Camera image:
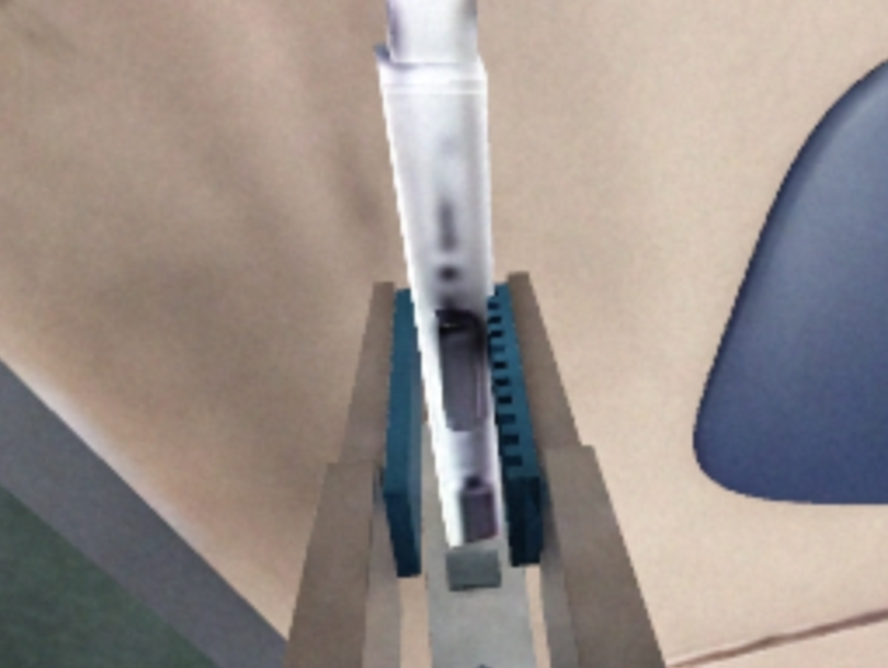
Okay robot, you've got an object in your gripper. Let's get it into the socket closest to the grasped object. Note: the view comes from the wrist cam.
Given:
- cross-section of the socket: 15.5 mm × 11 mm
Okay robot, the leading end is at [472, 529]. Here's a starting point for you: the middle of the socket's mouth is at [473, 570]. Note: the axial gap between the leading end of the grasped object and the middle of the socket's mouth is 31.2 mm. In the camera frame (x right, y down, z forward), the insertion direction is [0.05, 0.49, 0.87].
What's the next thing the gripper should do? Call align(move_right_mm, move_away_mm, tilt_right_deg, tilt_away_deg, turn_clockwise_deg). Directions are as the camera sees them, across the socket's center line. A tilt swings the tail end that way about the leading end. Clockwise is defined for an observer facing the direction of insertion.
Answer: align(-0.7, -0.7, 0, -7, 6)
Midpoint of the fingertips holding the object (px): [454, 323]
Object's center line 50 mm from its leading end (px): [464, 411]
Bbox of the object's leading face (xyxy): [443, 509, 502, 549]
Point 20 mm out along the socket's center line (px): [471, 547]
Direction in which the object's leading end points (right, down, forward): [0.06, 0.59, 0.80]
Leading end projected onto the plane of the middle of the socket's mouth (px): [475, 567]
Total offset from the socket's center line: 1 mm
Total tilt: 7°
